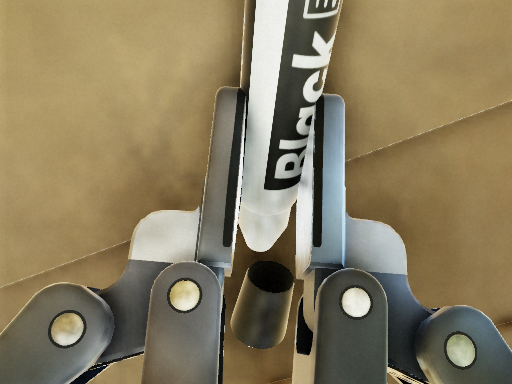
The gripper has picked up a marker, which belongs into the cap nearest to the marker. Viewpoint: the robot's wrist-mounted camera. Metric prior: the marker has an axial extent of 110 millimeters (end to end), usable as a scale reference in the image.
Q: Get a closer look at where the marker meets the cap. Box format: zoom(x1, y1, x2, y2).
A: zoom(120, 50, 410, 340)
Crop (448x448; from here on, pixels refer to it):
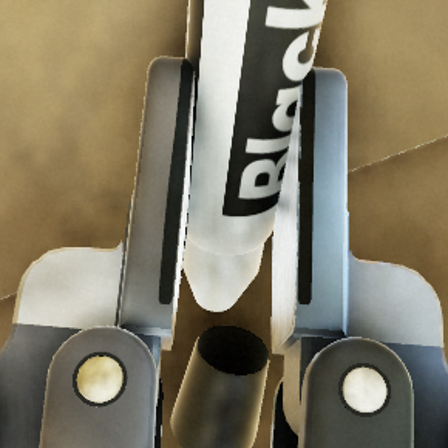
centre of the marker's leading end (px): (215, 295)
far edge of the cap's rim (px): (237, 327)
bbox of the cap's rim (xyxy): [197, 326, 268, 376]
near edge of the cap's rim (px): (227, 374)
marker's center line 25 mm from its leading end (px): (229, 197)
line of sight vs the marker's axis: 40.7°
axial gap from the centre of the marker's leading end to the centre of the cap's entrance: 12.7 mm
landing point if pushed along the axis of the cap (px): (204, 345)
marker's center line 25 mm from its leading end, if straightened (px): (240, 180)
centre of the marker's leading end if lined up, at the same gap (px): (245, 300)

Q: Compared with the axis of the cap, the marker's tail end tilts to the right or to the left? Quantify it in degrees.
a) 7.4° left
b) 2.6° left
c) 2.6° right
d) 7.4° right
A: b

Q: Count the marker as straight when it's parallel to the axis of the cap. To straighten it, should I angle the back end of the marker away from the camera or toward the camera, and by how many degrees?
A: Away from the camera, 13.5 degrees

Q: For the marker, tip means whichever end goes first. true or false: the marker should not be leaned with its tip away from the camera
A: true
